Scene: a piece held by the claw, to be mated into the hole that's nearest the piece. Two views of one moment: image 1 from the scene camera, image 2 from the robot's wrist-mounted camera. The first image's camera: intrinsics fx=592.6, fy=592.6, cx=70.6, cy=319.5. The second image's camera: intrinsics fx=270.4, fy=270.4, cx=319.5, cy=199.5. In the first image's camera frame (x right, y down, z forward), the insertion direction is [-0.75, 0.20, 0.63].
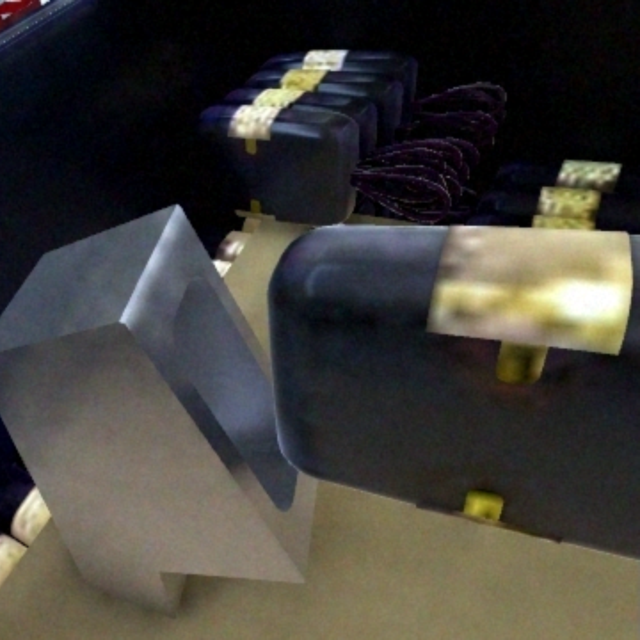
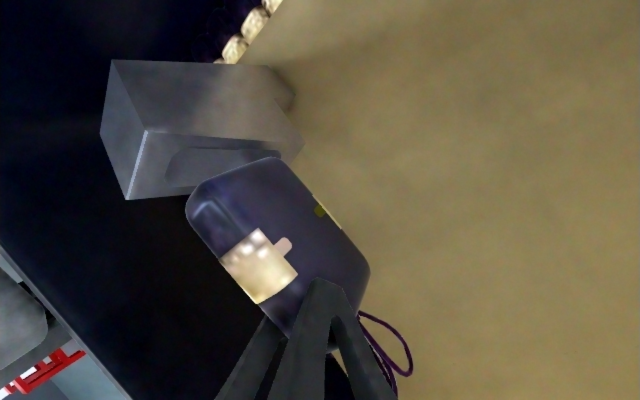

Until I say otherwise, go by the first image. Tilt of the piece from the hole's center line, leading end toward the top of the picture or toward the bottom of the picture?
Up
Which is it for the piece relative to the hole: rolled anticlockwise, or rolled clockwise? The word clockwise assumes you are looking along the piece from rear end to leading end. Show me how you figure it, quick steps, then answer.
Across its leading end, its midline runs from x=270, y=262 to x=283, y=429
Matched to the hole, that would run from x=268, y=266 to x=284, y=425
So it's rolled about 3° clockwise
Final answer: Clockwise
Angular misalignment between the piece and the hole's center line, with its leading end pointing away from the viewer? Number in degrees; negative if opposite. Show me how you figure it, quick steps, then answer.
If it were straight, the piece would be seen about 69° from end-on
It's seen about 77° from end-on
Its rear end leans 77 - 69 = 8° away from the viewer, so its leading end points toward the viewer
Final answer: -8
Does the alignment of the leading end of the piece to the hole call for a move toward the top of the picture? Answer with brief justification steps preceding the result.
Leading end at x=277, y=355, hole at x=244, y=398
Gap along the axis ≈ 9.5 mm
Pushed straight in, it lands at x=237, y=362
Its miss has a component of 36.6 px toward the top of the picture
Scale that way ≈ 4.37 px/mm
Offset = 36.6 / 4.37 = 8.4 mm
Final answer: No
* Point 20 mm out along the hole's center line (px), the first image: x=334, y=386
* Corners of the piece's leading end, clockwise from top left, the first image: x=281, y=240, x=291, y=405, x=273, y=456, x=257, y=287
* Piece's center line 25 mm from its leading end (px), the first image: x=405, y=374
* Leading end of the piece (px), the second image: x=232, y=174
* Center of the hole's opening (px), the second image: x=230, y=167
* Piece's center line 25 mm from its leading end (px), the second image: x=265, y=214
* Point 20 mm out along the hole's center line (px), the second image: x=248, y=197
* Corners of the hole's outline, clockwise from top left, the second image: x=175, y=145, x=286, y=150, x=265, y=181, x=159, y=188
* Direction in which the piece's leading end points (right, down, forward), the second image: [-0.64, -0.77, 0.00]
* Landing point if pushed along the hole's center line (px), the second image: x=223, y=159
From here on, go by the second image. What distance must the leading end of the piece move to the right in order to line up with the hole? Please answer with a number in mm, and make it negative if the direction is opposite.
+1.1
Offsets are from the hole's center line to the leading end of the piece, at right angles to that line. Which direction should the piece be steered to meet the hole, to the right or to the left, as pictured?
It should be steered to the right.
